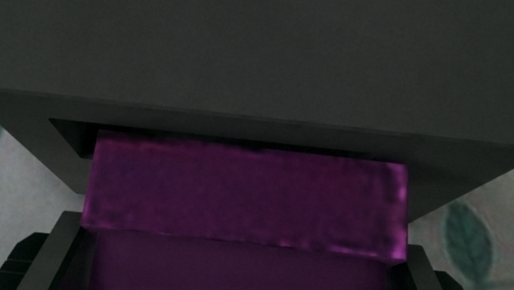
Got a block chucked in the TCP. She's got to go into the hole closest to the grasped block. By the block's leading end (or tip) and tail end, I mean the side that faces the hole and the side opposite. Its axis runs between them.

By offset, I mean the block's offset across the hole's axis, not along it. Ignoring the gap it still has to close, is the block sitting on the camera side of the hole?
Yes
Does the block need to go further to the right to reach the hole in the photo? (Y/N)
N
